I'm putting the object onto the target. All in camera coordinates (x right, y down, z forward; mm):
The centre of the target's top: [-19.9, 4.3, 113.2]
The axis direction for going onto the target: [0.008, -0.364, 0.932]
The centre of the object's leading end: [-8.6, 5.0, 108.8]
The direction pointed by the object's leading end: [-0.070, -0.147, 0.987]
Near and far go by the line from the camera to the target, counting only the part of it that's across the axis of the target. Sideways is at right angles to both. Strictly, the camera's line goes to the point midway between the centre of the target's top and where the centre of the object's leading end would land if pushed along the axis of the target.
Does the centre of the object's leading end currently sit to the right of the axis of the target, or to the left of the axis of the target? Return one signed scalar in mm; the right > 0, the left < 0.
10.5
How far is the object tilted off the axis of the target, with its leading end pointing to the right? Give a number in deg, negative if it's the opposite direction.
0
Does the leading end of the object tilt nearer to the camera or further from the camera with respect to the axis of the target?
further
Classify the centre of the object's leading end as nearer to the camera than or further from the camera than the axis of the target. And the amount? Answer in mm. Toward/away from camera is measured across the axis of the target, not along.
4.5 mm nearer
